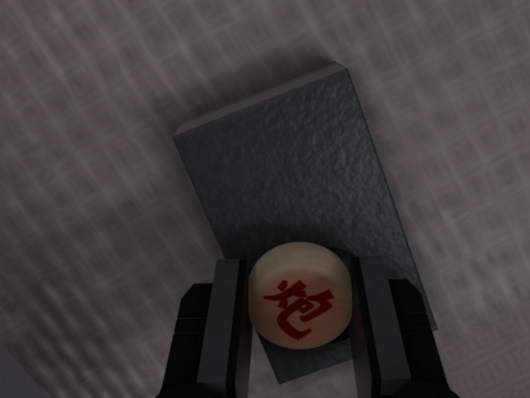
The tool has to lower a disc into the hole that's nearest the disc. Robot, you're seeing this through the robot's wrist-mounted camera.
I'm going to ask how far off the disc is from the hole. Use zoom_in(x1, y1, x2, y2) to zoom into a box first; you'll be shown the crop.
zoom_in(140, 108, 430, 398)
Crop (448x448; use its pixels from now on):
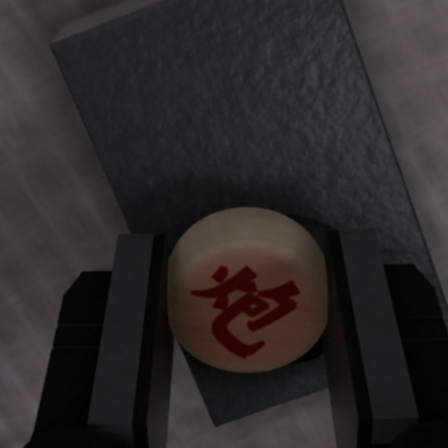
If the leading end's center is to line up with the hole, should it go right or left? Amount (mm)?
right, 5.1 mm
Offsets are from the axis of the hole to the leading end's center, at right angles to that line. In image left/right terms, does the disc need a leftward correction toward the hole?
No
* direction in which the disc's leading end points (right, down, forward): [0.02, -0.47, 0.88]
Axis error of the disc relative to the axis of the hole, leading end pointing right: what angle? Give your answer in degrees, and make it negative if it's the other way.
4.0
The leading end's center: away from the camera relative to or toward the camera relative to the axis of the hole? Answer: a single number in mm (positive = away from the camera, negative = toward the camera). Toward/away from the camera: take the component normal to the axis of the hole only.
-8.0
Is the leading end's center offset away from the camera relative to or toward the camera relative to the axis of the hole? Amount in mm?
toward, 8.0 mm
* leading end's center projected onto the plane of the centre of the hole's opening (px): [243, 251]
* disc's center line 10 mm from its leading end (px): [247, 310]
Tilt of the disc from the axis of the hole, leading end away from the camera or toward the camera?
toward
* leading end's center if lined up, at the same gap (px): [288, 310]
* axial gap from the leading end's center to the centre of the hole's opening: 7.0 mm
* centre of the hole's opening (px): [283, 291]
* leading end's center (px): [246, 268]
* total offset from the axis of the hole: 9.5 mm
